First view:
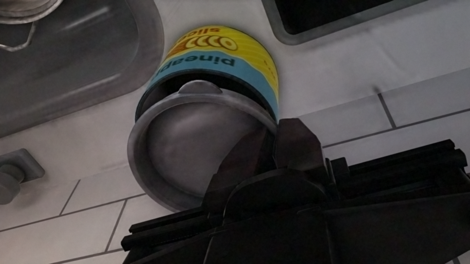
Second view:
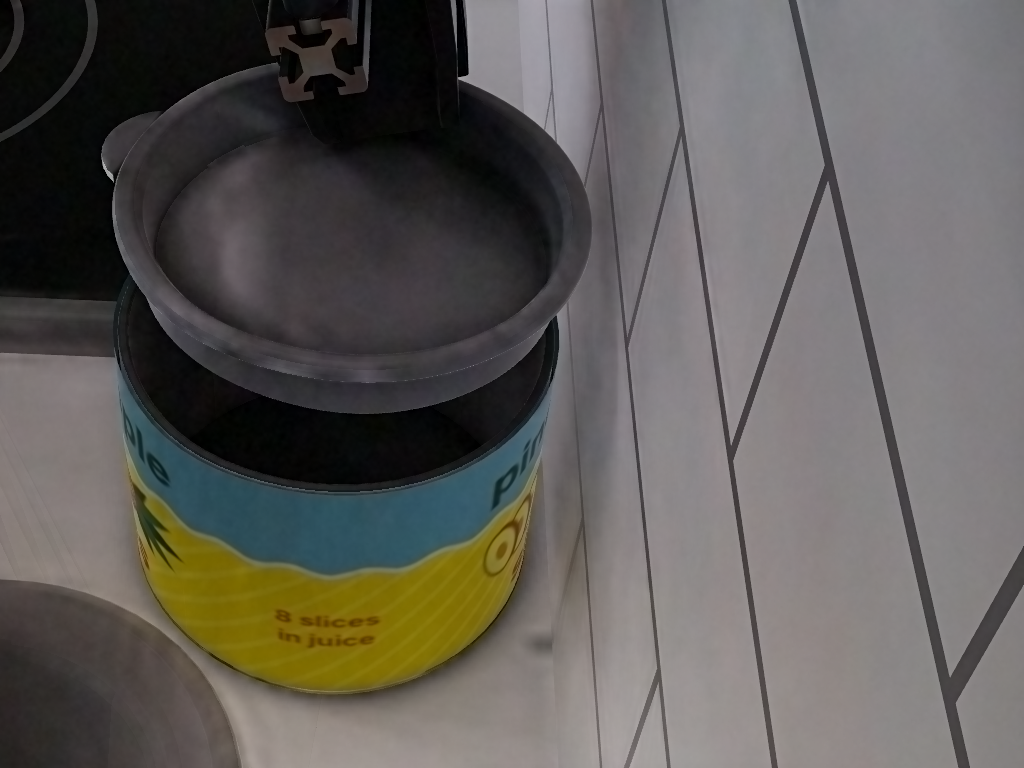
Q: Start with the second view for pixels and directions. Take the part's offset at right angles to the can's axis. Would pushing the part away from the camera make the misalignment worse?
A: Yes
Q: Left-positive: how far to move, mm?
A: 1.7 mm
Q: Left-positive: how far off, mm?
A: -1.7 mm
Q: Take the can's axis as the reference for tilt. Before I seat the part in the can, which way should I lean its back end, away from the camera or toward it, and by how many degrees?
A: Toward the camera, by 2 degrees.
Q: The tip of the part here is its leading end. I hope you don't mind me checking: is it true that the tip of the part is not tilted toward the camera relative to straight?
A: No
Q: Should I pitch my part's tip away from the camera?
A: Yes.
